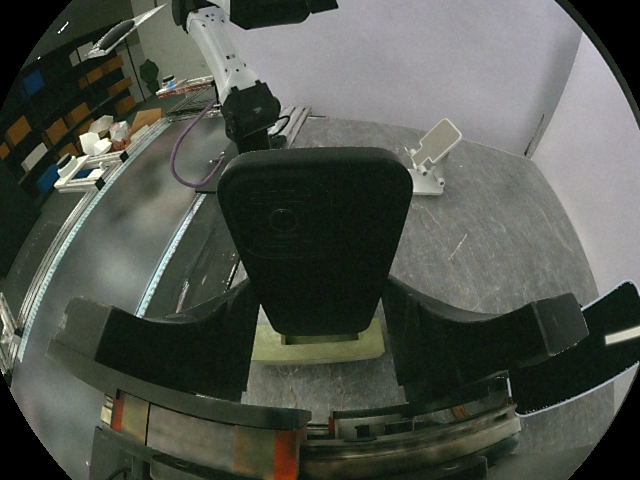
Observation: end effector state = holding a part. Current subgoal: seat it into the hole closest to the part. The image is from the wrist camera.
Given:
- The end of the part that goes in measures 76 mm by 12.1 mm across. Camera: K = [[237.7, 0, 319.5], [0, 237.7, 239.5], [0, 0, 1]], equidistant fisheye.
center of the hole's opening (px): (321, 335)
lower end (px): (321, 329)
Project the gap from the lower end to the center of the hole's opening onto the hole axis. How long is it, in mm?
Can't tell exactly when looking along the axis: roughly 21 to 46 mm. A side view would settle it.
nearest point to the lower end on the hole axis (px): (321, 326)
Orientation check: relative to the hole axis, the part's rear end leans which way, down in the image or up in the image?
up
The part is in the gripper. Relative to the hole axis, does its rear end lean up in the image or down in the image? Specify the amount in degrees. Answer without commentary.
7 degrees up
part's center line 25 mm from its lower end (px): (320, 317)
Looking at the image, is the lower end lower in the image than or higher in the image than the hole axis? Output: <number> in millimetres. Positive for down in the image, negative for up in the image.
+2.8
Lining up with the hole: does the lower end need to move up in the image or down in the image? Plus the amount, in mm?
2.8 mm up
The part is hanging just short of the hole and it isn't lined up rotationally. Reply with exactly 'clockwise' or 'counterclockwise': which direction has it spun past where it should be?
clockwise
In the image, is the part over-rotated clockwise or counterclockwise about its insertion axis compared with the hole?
clockwise
